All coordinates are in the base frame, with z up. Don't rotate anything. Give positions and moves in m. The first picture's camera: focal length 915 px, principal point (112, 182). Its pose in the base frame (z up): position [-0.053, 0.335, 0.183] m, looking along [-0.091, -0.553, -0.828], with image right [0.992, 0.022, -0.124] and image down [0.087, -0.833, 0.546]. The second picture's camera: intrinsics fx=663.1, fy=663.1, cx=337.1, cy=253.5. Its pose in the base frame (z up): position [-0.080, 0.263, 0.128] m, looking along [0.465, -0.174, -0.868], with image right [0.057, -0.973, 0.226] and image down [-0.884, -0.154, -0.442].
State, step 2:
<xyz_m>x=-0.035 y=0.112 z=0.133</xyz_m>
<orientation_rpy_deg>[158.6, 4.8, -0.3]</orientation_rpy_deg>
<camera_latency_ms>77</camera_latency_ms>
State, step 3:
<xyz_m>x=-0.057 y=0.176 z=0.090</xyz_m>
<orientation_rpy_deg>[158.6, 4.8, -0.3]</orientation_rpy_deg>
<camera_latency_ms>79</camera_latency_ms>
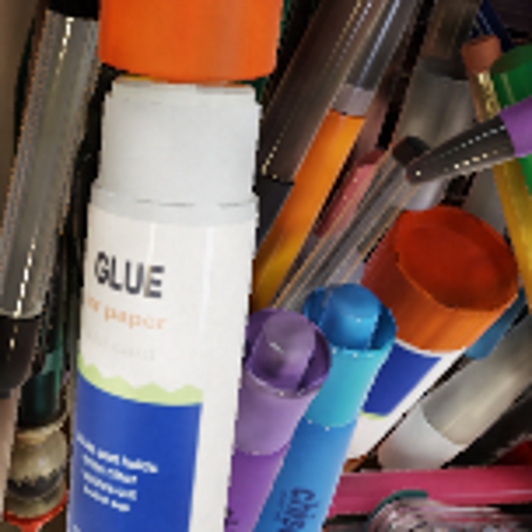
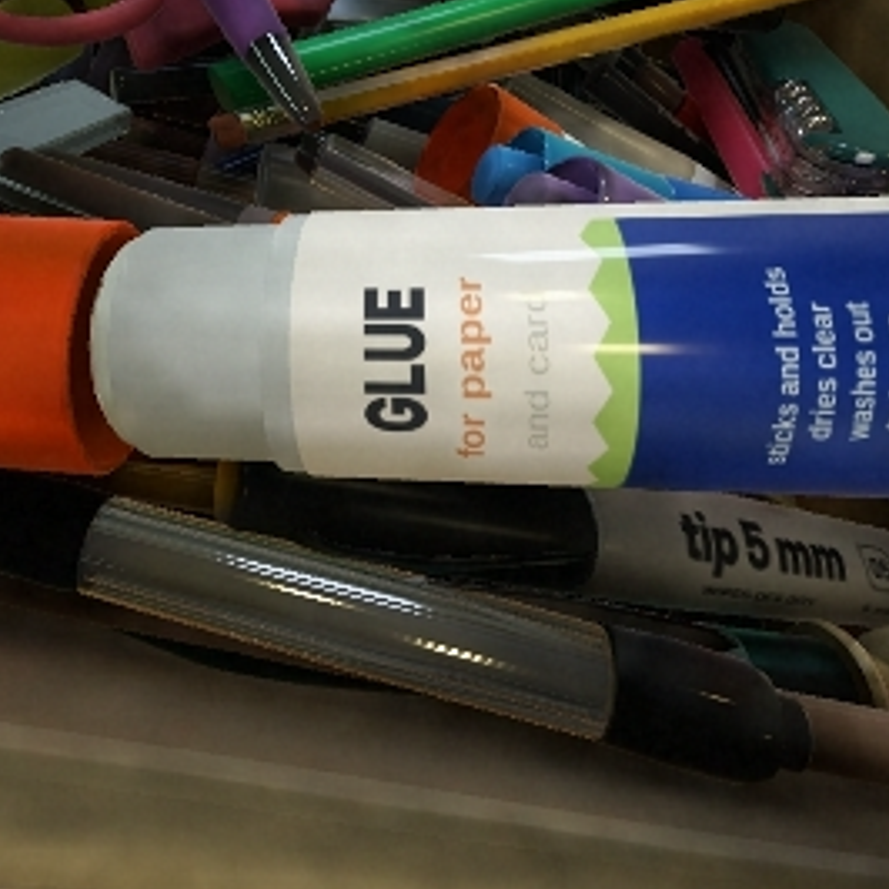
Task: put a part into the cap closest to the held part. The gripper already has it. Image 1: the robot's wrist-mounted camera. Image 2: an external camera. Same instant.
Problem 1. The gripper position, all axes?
x=-0.057 y=0.176 z=0.090
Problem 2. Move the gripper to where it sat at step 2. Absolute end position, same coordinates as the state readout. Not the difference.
x=-0.035 y=0.112 z=0.133
